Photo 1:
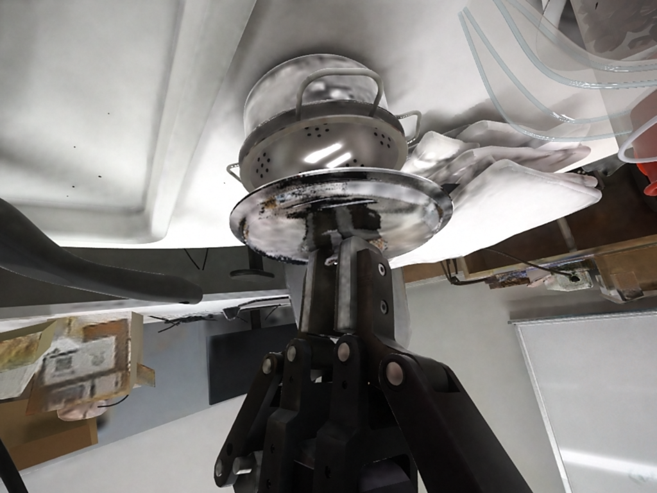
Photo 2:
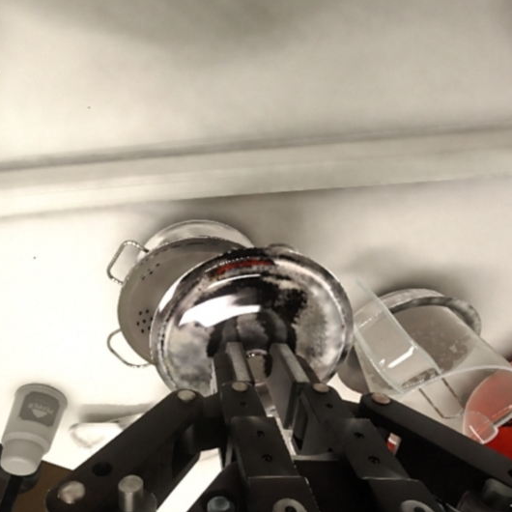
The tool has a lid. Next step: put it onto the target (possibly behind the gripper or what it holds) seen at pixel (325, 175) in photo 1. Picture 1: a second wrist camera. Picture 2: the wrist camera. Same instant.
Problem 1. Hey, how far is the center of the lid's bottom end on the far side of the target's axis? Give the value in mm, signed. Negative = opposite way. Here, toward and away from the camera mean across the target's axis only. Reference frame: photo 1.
-29.7

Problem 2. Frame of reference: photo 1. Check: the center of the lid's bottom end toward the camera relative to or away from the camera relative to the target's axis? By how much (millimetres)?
Toward, 29.7 mm

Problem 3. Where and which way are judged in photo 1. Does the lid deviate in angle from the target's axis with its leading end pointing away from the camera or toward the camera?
Away

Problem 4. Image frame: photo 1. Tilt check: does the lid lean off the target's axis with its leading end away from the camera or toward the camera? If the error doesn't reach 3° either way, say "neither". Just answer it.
Away

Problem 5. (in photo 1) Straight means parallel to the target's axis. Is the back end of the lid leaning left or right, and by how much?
Left, 6°

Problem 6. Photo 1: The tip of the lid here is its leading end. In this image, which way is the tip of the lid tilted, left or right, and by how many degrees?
Right, 6 degrees
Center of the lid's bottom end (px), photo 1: (339, 229)
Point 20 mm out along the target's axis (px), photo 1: (330, 205)
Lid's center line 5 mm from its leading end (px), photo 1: (340, 239)
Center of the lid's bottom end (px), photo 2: (250, 345)
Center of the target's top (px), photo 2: (200, 320)
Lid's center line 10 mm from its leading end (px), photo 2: (253, 357)
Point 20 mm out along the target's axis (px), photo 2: (201, 342)
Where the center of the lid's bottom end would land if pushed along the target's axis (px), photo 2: (239, 292)
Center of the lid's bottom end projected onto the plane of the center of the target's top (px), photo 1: (324, 145)
